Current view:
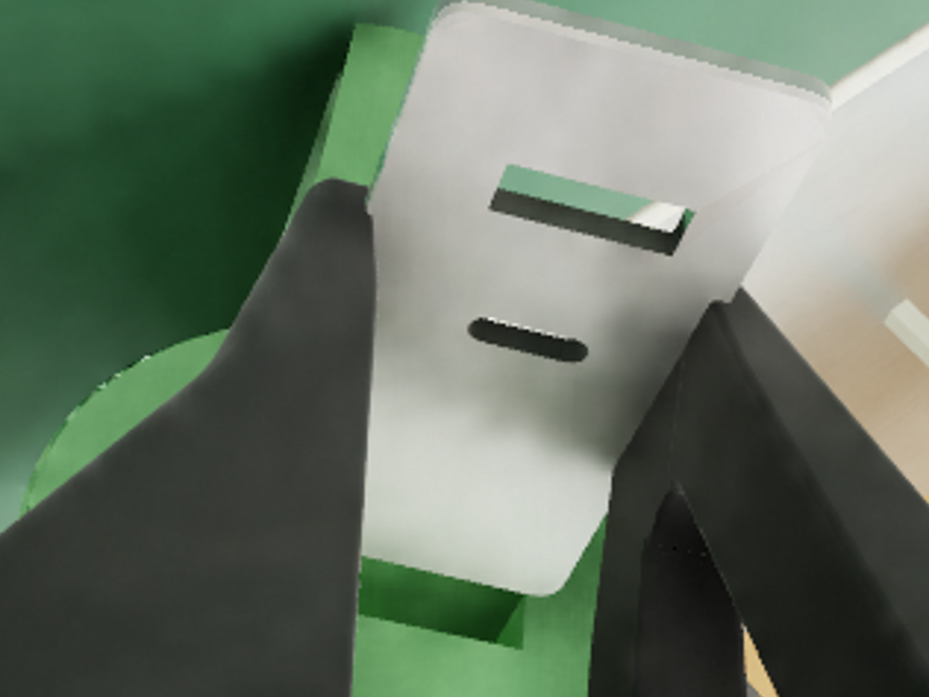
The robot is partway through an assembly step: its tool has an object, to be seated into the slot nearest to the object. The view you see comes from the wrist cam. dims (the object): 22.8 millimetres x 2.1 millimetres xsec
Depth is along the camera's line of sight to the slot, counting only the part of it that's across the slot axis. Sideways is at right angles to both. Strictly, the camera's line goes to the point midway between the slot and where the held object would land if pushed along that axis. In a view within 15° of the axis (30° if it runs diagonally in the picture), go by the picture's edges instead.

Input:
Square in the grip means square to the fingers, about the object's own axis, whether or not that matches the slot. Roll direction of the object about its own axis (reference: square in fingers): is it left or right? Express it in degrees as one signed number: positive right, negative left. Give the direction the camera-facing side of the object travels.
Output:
0
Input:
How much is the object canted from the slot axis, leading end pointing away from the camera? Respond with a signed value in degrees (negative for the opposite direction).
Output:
1
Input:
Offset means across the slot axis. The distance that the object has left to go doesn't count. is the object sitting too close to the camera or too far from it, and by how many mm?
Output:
too far from the camera, 2.4 mm
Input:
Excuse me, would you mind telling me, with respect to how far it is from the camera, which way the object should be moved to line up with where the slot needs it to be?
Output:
Nearer the camera
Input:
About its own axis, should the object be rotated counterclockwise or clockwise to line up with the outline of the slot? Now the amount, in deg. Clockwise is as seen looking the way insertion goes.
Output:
counterclockwise, 1 deg
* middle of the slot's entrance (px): (355,583)
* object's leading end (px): (405,554)
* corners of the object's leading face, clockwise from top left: (256,507), (554,577), (553,600), (252,530)
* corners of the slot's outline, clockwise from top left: (186,517), (525,592), (523,650), (177,575)
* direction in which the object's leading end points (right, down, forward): [-0.23, 0.58, 0.78]
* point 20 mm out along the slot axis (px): (432,420)
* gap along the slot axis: 2.7 mm
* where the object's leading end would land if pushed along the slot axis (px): (395,574)
